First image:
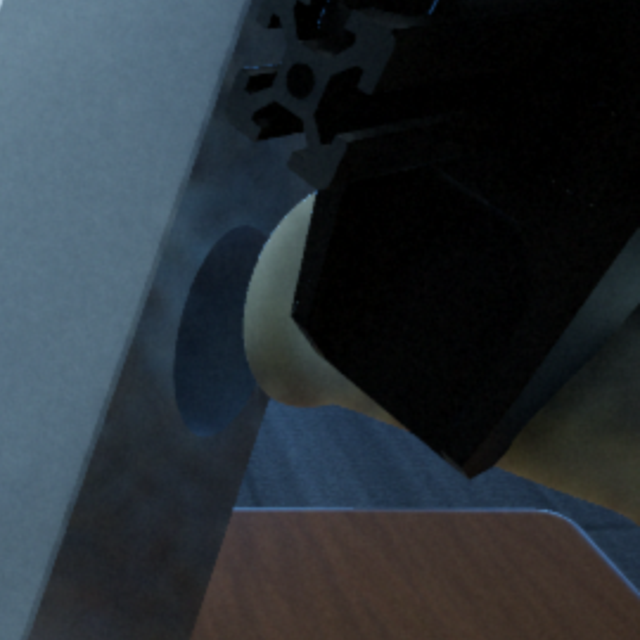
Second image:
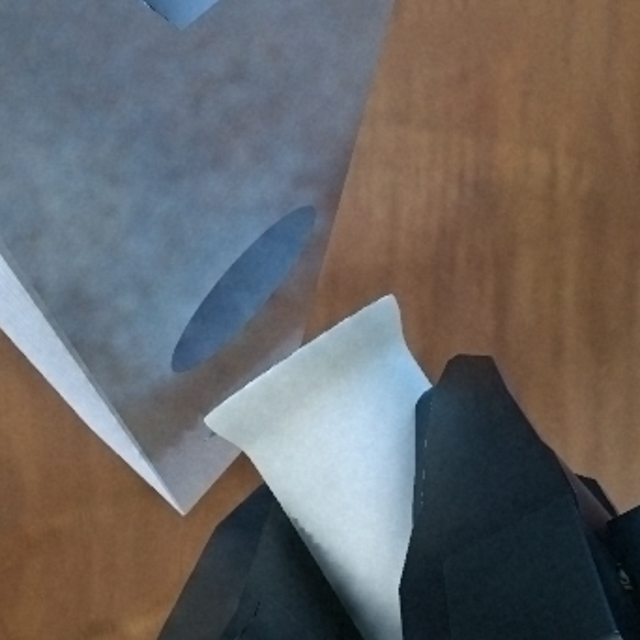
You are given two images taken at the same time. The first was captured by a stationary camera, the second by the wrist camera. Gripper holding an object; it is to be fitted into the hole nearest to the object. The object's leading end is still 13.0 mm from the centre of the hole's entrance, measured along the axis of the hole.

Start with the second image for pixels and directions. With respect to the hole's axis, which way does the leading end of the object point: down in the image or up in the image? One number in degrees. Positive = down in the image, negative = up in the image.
-16.3
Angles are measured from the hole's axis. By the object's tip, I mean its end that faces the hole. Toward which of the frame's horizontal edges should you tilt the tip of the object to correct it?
Toward the bottom edge
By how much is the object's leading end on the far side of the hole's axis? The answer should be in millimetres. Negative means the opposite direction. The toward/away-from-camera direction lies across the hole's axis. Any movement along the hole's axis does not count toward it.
-7
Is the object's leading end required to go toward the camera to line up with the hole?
no
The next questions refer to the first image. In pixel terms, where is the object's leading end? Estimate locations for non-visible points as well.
(321, 298)
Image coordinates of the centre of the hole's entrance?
(229, 332)
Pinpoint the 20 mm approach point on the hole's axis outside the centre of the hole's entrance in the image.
(367, 363)
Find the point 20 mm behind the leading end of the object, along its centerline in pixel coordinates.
(461, 337)
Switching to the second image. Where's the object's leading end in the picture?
(298, 356)
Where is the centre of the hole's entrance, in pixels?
(246, 290)
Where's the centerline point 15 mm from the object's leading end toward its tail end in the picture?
(362, 453)
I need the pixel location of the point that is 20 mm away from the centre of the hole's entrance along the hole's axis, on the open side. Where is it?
(352, 380)
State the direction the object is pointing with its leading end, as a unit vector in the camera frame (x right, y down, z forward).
[-0.55, -0.82, 0.14]
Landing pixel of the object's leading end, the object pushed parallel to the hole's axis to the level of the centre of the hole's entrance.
(226, 295)
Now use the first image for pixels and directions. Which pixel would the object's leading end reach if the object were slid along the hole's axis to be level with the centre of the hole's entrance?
(233, 281)
